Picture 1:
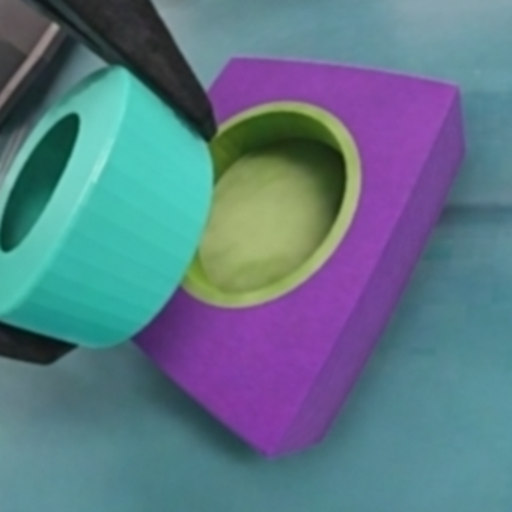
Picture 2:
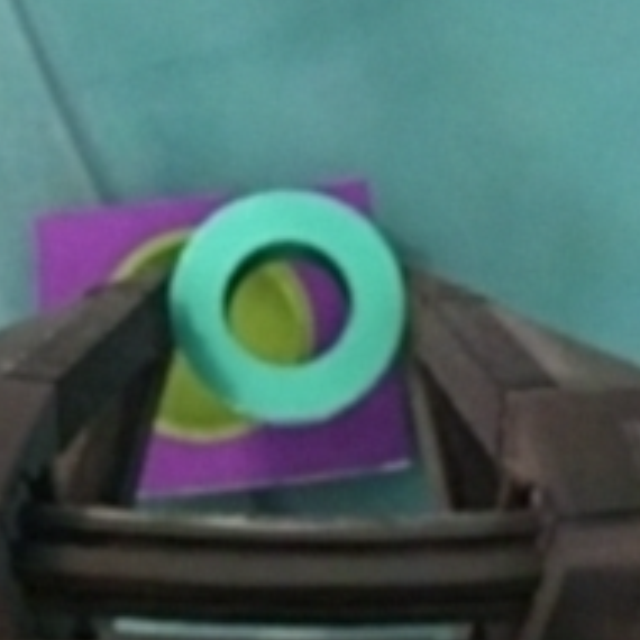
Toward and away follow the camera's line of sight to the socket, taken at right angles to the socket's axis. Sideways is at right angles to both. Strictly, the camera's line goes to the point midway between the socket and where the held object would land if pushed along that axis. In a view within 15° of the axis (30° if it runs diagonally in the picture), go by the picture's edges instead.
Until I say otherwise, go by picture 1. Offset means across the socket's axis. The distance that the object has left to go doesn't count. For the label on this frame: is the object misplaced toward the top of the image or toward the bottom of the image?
Bottom
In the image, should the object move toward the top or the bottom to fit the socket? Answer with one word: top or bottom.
top
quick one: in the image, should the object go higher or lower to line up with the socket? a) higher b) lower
a
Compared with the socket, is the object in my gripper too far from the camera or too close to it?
It's too far from the camera.
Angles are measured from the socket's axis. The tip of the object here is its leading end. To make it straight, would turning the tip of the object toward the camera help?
No
